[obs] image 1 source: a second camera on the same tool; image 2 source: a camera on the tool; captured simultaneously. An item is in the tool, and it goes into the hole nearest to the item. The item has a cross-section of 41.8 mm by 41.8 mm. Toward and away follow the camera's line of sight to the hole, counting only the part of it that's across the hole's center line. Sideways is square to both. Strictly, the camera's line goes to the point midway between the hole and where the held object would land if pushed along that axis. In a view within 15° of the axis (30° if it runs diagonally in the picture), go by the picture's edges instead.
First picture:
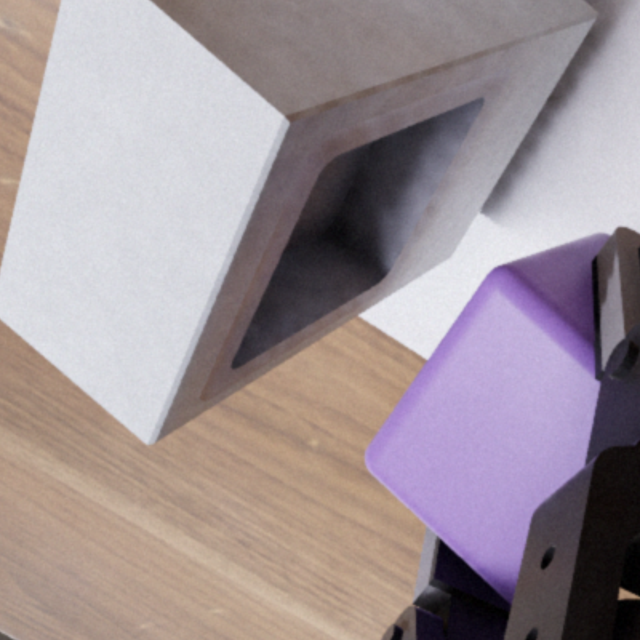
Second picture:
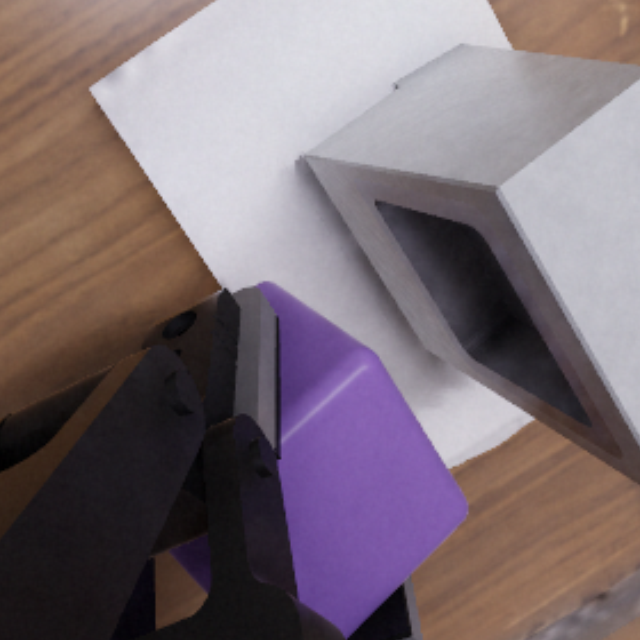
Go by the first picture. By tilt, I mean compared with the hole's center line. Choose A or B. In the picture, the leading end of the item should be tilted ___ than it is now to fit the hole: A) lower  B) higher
A
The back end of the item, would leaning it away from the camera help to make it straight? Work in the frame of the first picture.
Yes
